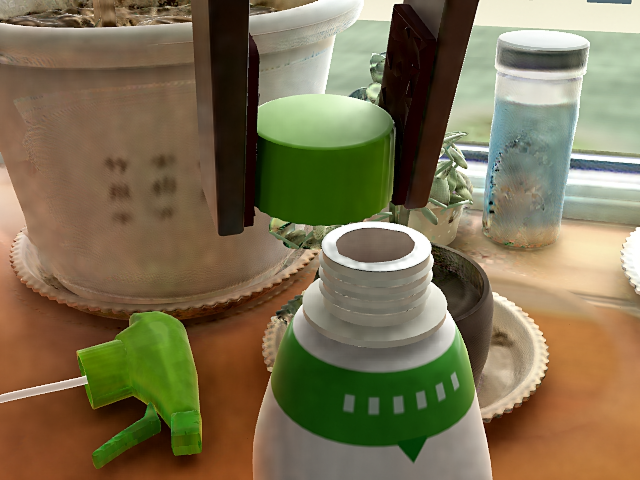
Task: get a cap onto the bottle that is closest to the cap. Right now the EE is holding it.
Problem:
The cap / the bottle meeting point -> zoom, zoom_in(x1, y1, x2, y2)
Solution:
zoom_in(140, 0, 510, 370)
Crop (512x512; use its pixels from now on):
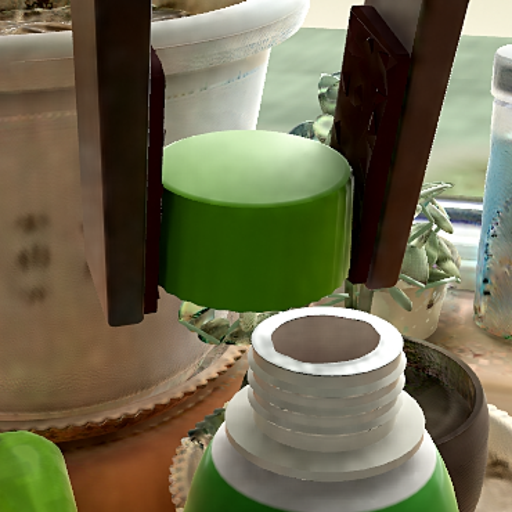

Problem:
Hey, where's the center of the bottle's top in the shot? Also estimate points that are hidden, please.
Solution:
(326, 338)

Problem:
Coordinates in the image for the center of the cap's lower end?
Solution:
(248, 262)

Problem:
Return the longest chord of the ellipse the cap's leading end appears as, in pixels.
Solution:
202

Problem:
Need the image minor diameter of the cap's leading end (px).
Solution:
93

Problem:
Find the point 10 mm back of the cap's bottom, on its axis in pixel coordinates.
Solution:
(249, 203)

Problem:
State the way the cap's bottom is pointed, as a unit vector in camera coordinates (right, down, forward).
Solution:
[-0.02, 0.86, 0.52]

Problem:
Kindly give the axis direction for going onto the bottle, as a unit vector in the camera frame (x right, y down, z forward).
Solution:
[0.00, 0.89, 0.45]

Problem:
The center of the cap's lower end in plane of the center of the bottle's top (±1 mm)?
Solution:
No

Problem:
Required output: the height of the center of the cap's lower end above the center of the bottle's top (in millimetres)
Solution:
15.7

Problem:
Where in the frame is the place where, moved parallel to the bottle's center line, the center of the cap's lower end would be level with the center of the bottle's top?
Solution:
(248, 351)

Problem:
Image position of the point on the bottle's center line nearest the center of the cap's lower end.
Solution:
(329, 251)

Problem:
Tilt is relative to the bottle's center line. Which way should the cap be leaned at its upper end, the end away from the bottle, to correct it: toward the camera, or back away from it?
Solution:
Back away from it

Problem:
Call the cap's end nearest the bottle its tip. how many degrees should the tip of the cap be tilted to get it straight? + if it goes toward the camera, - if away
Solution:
+5°

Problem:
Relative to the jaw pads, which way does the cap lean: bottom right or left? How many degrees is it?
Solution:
0°

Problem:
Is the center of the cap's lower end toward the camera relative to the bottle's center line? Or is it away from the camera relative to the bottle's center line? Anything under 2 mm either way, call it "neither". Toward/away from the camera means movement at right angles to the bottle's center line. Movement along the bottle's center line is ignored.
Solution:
Toward

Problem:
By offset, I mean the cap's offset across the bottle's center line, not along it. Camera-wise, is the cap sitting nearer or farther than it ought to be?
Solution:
nearer

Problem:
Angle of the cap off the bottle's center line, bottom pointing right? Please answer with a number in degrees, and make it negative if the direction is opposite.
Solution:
-2

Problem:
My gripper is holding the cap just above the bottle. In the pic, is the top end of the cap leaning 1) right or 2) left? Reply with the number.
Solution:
1

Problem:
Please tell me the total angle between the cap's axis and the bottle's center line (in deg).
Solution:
5
